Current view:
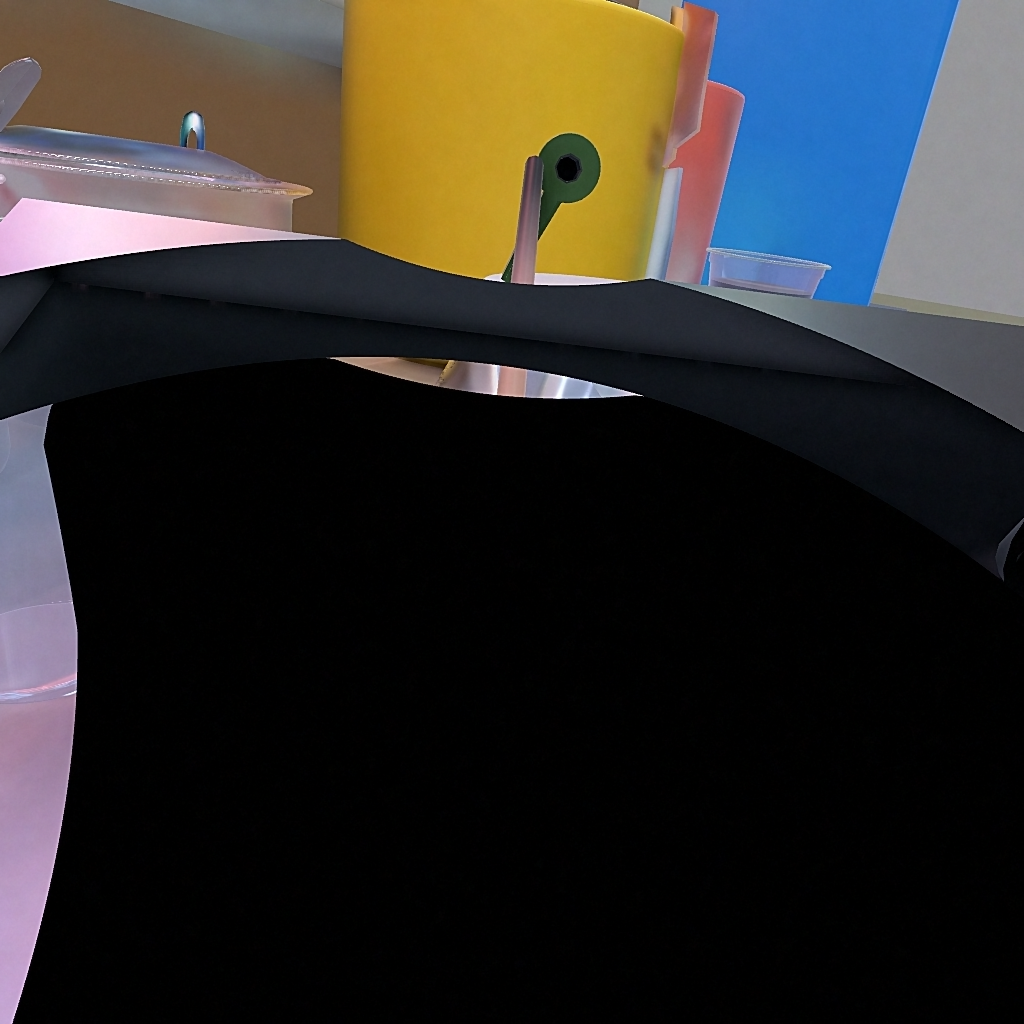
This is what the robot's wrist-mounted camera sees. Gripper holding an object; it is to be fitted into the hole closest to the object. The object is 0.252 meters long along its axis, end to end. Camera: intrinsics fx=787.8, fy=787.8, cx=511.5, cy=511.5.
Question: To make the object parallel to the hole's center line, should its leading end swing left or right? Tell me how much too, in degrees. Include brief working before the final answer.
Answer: Leading end at [534, 163]
50 mm back along its center line: [522, 284]
If it were straight, that would be at [536, 158]
The difference has a component of 12.9 px left
At about 4.69 px/mm, that's 12.9 / 4.69 = 2.8 mm
Its tail end leans asin(2.8 / 50) = 3° that way, so its leading end points right
Final answer: 3° left

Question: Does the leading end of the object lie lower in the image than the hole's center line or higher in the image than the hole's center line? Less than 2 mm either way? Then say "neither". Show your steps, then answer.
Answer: Leading end at [534, 163], hole at [568, 168]
Gap along the axis ≈ 4.3 mm
Pushed straight in, it lands at [534, 164]
Its miss has a component of 4.2 px toward the top of the picture
Scale that way ≈ 4.1 px/mm
Offset = 4.2 / 4.1 = 1.0 mm
Final answer: neither

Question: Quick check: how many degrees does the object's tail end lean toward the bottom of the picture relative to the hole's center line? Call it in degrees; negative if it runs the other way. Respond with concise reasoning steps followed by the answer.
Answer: Leading end at [534, 163]
50 mm back along its center line: [522, 284]
If it were straight, that would be at [536, 158]
The difference has a component of 126.7 px toward the bottom of the picture
At about 4.99 px/mm, that's 126.7 / 4.99 = 25.4 mm
Its tail end leans asin(25.4 / 50) = 31° that way, so its leading end points toward the top of the picture
Final answer: +31
